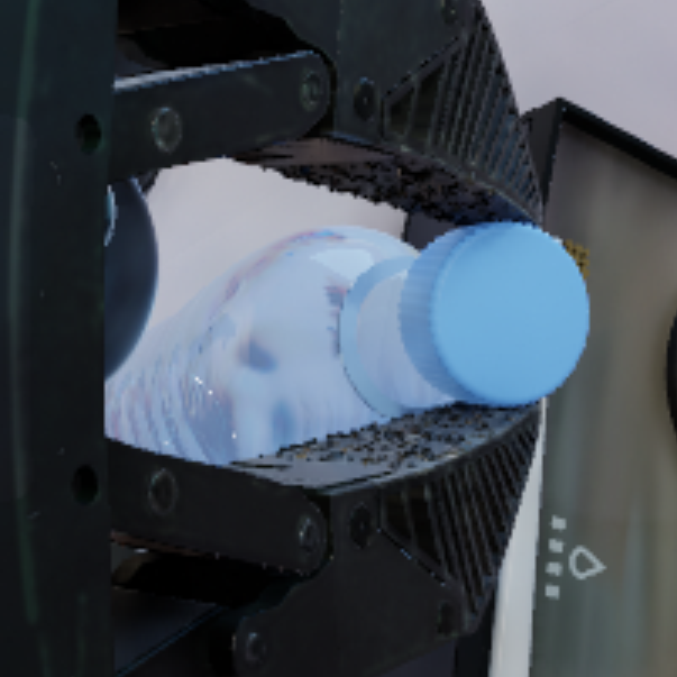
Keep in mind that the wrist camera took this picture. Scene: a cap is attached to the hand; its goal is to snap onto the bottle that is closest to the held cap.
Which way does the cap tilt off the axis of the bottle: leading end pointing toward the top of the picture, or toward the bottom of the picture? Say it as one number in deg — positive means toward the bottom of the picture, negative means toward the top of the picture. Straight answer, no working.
-8
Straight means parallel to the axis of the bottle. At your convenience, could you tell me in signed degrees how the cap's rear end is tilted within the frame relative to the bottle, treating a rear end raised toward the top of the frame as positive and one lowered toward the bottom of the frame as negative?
-8°
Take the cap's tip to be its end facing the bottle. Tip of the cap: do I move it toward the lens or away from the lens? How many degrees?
Toward the lens, 11°
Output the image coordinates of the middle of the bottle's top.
(441, 330)
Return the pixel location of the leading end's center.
(478, 314)
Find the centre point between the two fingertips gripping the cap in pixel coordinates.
(510, 314)
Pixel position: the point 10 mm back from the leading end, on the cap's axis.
(503, 314)
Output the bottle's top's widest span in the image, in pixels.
140 px
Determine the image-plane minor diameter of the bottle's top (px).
114 px
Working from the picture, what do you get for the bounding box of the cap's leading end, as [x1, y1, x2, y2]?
[397, 226, 553, 403]
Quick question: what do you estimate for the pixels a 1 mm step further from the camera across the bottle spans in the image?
4.5
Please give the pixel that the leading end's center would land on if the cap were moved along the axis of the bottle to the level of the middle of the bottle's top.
(440, 328)
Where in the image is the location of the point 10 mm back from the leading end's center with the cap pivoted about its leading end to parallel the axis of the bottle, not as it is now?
(510, 302)
